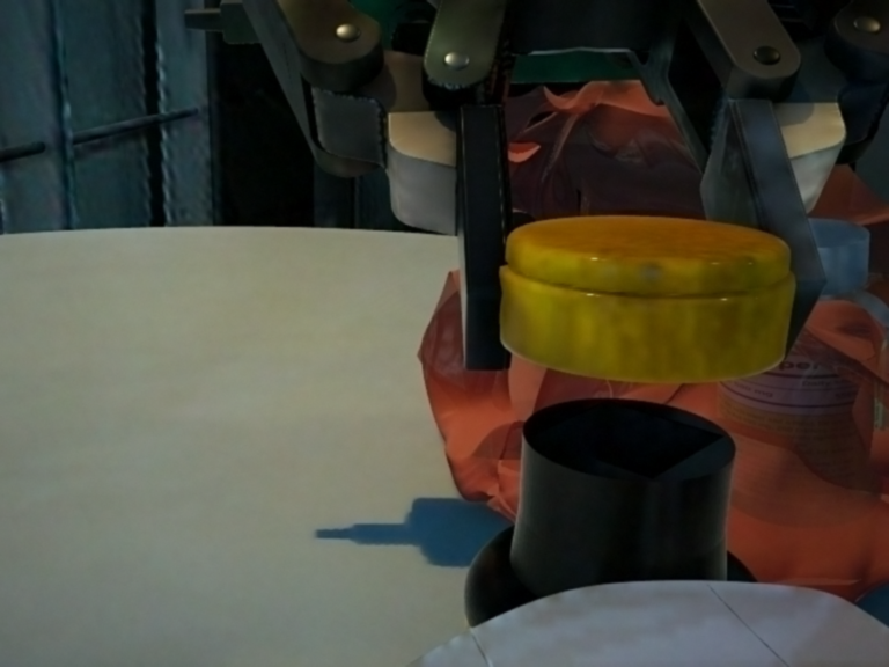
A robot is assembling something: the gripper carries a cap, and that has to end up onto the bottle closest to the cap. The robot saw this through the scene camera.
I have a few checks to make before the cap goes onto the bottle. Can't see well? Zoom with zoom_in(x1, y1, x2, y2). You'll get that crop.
zoom_in(340, 110, 830, 600)
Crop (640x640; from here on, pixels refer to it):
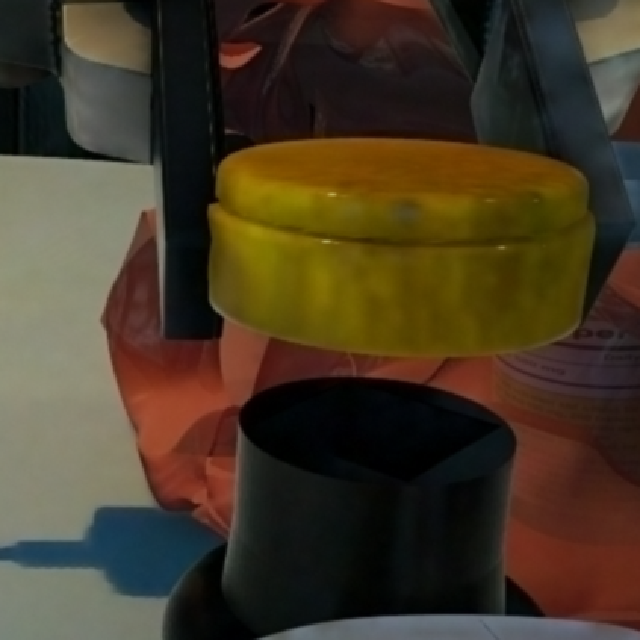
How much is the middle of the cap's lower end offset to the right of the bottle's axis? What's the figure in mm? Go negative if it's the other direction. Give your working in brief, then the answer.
Lower end at [390, 300], bottle at [375, 424]
Gap along the axis ≈ 15.8 mm
Pushed straight on, it lands at [379, 432]
Its miss has a component of 4.8 px to the right
Scale that way ≈ 8.91 px/mm
Offset = 4.8 / 8.91 = 0.5 mm
=> 0.5
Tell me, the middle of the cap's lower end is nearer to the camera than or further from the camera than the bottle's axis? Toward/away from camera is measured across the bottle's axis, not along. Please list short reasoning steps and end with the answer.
Lower end at [390, 300], bottle at [375, 424]
Gap along the axis ≈ 15.8 mm
Pushed straight on, it lands at [379, 432]
Its miss has a component of 7.4 px nearer to the camera
Scale that way ≈ 3.44 px/mm
Offset = 7.4 / 3.44 = 2.2 mm
=> Nearer
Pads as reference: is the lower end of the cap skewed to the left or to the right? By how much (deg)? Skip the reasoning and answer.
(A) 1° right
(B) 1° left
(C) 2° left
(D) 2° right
C
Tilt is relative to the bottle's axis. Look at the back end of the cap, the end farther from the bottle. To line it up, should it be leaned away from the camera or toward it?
Toward it
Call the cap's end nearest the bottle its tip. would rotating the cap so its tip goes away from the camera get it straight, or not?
yes
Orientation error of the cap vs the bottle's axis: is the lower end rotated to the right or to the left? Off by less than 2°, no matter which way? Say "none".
none
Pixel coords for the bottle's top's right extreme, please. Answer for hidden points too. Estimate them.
[518, 438]
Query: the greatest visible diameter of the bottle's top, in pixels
281
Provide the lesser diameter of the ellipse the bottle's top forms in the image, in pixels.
108
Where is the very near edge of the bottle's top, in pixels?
[370, 484]
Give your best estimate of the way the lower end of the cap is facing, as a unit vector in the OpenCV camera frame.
[-0.01, 0.96, 0.26]
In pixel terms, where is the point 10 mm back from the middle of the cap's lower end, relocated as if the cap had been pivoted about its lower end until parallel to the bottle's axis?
[397, 212]
